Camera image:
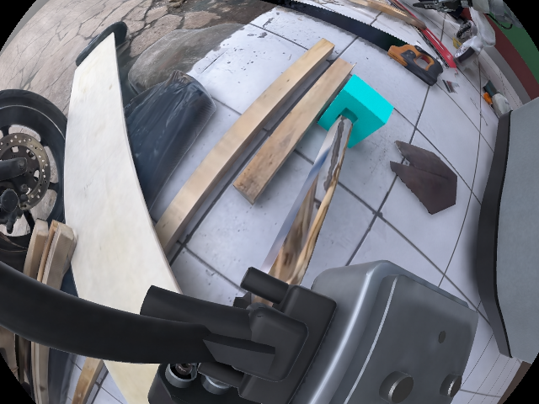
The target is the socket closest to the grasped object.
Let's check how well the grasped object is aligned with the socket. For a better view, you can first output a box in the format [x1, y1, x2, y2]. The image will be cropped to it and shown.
[230, 90, 370, 230]
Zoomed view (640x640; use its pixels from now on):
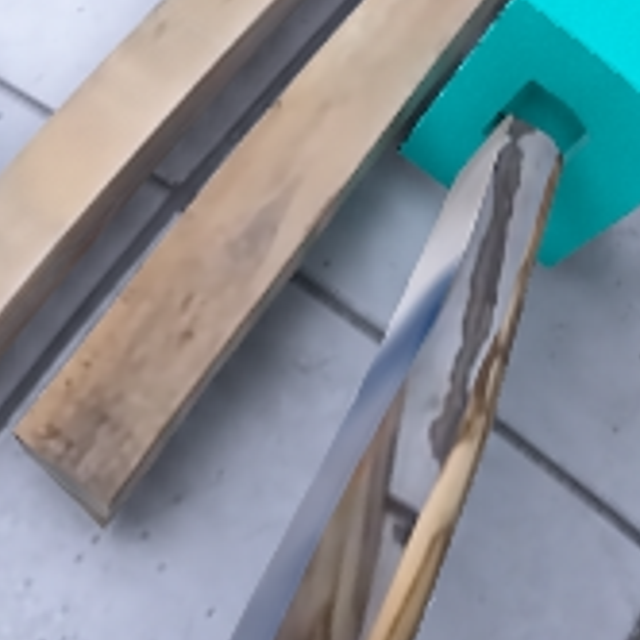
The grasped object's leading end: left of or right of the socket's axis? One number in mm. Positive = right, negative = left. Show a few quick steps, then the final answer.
Leading end at (512, 165), socket at (536, 133)
Gap along the axis ≈ 14.9 mm
Pushed straight in, it lands at (534, 131)
Its miss has a component of 2.2 px left
Scale that way ≈ 3.55 px/mm
Offset = 2.2 / 3.55 = 0.6 mm
So: -0.6
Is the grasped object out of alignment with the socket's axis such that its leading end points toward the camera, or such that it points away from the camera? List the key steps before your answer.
If it were straight, the grasped object would be seen about 54° from end-on
It's seen about 43° from end-on
Its tail end leans 54 - 43 = 11° toward the camera, so its leading end points away from the camera
So: Away
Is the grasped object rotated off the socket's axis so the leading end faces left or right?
Left
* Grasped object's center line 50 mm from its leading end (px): (466, 294)
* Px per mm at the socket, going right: 3.5
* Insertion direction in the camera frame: [0.58, -0.80, 0.15]
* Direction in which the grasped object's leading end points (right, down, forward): [0.42, -0.83, 0.35]
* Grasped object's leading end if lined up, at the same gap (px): (514, 166)
